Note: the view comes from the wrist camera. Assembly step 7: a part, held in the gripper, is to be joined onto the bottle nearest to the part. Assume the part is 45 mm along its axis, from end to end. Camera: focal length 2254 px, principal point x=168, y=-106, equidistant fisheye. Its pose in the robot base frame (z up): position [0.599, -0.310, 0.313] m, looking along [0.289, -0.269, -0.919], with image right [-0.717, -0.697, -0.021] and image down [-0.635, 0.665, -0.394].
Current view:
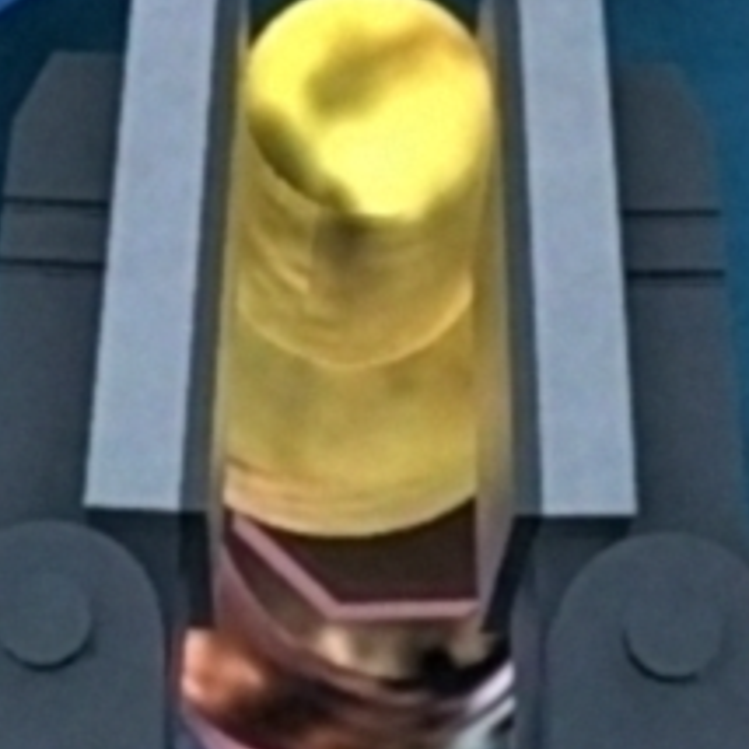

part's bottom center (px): x=341, y=322
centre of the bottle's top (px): x=405, y=435
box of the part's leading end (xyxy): [119, 118, 561, 538]
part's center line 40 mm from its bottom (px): x=364, y=129
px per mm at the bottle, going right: 12.3
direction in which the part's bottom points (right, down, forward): [0.03, 0.48, 0.88]

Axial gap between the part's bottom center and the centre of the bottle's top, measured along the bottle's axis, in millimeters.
Hard to tell when looking along the axis: about 0 to 9 mm. A look from the side would settle it.
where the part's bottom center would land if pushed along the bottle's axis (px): x=337, y=337
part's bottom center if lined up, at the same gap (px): x=410, y=423

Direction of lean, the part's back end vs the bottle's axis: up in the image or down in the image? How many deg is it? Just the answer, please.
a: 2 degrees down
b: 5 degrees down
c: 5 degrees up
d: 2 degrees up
c

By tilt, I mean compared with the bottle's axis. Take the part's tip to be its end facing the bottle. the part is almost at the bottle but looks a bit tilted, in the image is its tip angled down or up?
its tip is angled down.

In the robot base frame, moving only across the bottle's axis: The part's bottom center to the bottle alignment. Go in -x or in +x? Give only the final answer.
-x

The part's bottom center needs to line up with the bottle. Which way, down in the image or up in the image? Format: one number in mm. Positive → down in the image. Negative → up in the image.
8.2

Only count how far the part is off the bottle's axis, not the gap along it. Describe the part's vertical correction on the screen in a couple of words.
Move it down

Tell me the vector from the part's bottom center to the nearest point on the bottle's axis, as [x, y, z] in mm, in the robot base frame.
[-9.5, 2.2, 0.0]

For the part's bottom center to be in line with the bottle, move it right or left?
right

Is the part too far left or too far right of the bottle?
left

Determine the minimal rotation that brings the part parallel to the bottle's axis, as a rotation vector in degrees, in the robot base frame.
[-3, -4, 0]

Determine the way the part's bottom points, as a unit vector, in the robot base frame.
[-0.07, 0.06, -1.00]

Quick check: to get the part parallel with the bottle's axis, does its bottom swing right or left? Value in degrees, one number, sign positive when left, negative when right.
1

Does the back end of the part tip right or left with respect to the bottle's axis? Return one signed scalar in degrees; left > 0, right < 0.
1

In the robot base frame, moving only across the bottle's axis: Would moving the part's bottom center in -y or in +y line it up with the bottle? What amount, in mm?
+y, 2.2 mm
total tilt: 5 degrees
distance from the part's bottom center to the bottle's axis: 9.8 mm
